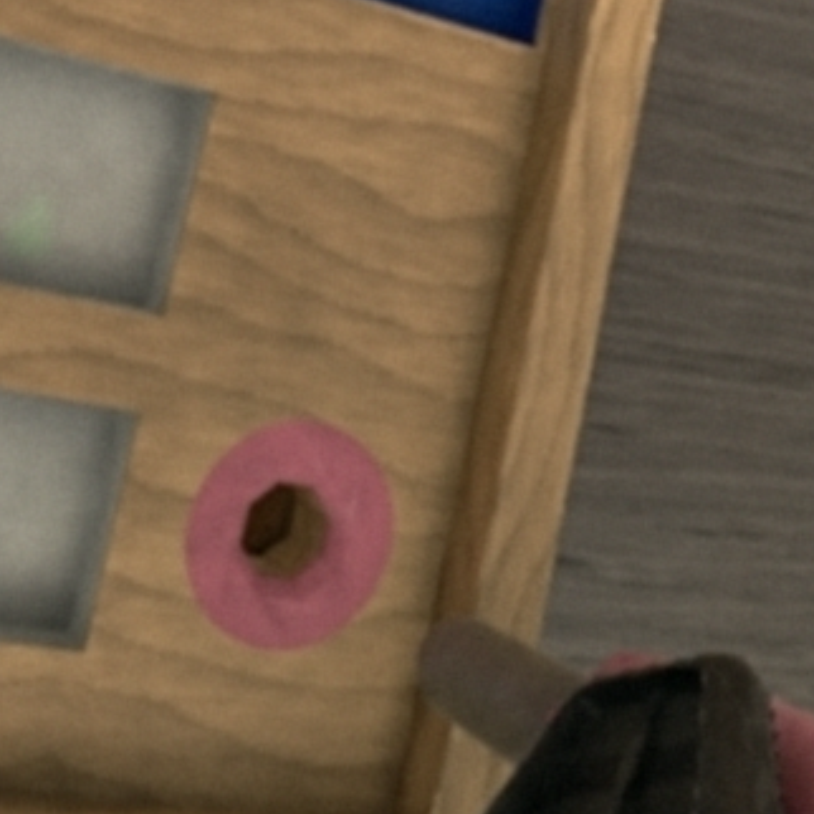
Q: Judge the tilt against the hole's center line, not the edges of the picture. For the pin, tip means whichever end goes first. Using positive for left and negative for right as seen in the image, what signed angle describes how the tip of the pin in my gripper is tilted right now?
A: -4°
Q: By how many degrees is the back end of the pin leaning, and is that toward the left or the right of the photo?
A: 4°, toward the left.
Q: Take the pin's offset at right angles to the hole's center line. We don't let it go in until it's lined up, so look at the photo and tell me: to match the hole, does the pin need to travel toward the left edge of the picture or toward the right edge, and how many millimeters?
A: Toward the left edge, 2.8 mm
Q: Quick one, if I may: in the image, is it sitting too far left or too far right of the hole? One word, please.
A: right
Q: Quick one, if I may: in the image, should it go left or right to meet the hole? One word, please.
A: left
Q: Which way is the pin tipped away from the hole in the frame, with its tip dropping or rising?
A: dropping
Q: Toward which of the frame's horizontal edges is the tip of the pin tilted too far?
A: Toward the bottom edge
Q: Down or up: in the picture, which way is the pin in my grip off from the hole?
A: down
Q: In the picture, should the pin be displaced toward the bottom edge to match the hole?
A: No
